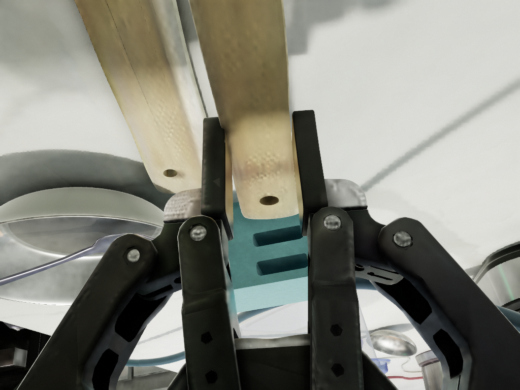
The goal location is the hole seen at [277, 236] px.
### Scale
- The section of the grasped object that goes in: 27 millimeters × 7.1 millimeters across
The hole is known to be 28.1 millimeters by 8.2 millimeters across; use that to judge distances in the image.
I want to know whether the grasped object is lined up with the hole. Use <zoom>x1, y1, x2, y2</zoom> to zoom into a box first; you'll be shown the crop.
<zoom>90, 50, 370, 330</zoom>
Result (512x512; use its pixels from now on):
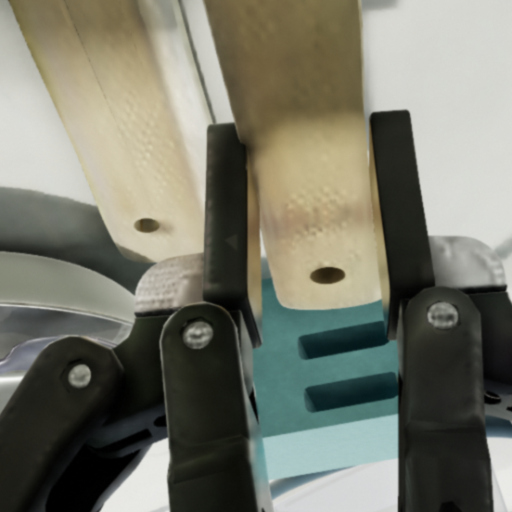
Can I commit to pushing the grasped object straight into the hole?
No. Tilt the grasped object's back end 5° to the left, pivoting on its leading end. Roll it 4° anticlockwise, as seen from its back end. Shift the grasped object 2 mm to the left and 9 mm away from the viewer. Then slide it straight in.
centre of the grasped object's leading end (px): (334, 299)
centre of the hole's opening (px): (343, 340)
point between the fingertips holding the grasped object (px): (310, 147)
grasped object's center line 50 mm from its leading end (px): (316, 187)
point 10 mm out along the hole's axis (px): (338, 327)
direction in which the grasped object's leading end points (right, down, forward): [0.09, 0.48, 0.87]
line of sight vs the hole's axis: 24°
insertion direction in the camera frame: [0.18, 0.46, 0.87]
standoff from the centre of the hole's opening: 44 mm
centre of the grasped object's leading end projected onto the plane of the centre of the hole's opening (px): (357, 363)
